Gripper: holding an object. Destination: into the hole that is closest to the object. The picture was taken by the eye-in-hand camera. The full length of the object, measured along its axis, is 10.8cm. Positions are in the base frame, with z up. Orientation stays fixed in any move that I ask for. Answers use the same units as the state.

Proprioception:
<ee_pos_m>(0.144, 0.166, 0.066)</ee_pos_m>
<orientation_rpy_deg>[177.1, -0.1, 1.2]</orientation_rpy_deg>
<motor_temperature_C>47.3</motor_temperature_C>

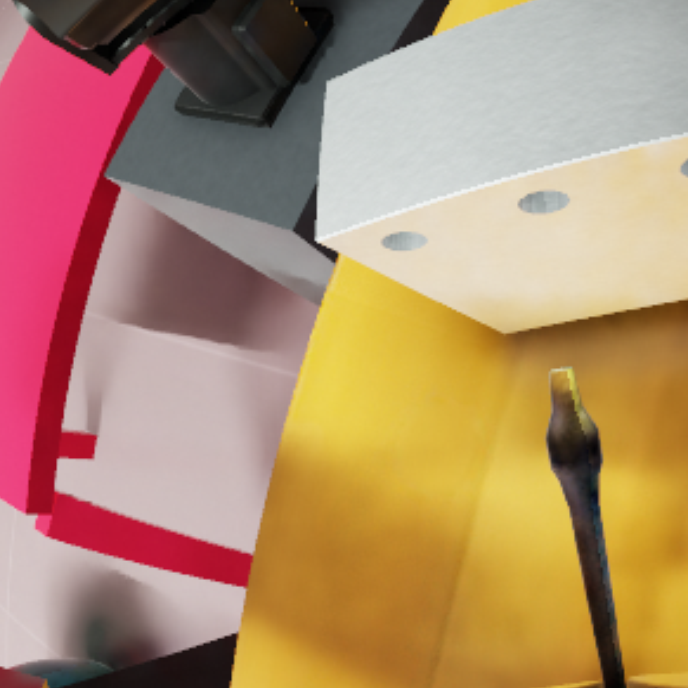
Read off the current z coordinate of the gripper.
0.066 m
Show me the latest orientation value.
[177.1, -0.1, 1.2]
